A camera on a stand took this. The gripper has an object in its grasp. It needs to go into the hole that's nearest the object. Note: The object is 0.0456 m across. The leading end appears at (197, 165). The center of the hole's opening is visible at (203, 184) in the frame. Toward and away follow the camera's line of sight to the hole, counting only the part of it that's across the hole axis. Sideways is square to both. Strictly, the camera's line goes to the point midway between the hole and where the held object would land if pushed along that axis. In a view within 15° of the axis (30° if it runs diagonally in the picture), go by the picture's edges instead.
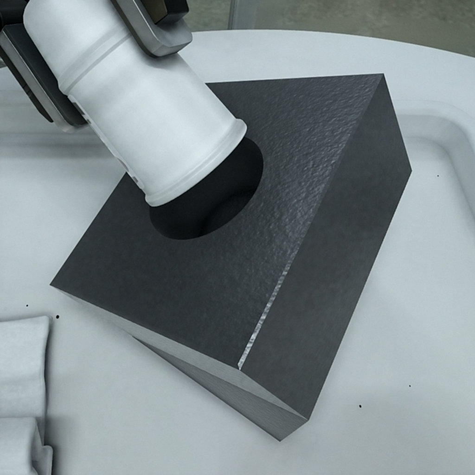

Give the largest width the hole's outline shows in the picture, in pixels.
132 px
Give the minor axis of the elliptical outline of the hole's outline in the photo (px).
82 px
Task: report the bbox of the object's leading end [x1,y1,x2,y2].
[150, 124, 247, 207]
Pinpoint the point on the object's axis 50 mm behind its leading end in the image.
(100, 47)
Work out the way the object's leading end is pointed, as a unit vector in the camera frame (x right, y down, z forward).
[0.60, 0.71, 0.37]
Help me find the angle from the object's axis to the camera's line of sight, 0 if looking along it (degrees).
78°
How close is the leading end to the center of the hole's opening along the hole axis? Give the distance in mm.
9 mm
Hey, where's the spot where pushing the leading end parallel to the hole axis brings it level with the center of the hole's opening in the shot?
(209, 180)
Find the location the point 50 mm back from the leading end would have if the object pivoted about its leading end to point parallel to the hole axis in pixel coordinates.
(108, 53)
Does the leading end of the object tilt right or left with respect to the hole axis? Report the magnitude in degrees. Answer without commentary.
right, 1°
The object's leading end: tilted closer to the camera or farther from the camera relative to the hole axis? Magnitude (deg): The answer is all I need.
closer, 24°
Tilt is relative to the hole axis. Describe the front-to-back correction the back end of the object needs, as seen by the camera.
Leaning toward the camera
